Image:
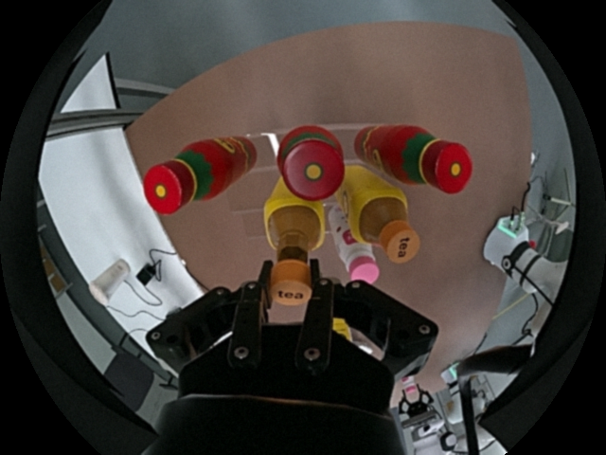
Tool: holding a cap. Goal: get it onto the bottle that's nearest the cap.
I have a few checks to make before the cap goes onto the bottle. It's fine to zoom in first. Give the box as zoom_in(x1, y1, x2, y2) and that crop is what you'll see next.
zoom_in(240, 220, 340, 320)
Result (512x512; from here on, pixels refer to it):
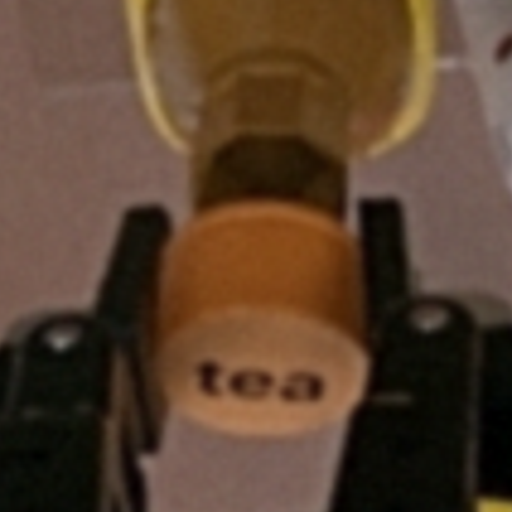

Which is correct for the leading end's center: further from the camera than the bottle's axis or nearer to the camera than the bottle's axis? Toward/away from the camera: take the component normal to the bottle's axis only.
further

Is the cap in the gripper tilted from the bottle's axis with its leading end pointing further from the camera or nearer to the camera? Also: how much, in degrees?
nearer, 11°

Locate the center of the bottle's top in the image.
(268, 193)

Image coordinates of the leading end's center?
(265, 267)

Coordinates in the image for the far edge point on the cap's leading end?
(259, 328)

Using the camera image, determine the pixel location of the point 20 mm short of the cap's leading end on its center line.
(262, 375)

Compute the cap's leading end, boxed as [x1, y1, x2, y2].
[163, 195, 368, 329]

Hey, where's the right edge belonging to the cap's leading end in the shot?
(367, 271)

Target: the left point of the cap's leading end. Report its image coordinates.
(162, 260)

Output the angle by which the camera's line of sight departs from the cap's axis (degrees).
50°

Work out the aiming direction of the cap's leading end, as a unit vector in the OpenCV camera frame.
[-0.02, -0.61, 0.80]

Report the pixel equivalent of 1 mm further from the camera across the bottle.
5.4

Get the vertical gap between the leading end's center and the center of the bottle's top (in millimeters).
7.3 mm

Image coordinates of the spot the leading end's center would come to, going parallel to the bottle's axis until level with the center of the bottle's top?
(267, 238)

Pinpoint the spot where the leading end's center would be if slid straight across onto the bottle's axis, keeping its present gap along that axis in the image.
(266, 220)

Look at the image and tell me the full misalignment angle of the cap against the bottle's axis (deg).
12°
